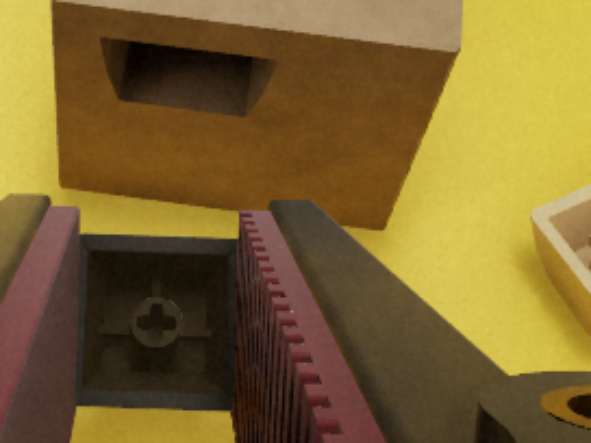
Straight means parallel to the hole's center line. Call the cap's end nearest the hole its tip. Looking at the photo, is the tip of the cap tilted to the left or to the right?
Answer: To the left.
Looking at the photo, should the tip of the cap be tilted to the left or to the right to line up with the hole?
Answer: To the right.
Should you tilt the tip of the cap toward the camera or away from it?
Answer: away
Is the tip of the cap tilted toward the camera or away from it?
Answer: toward
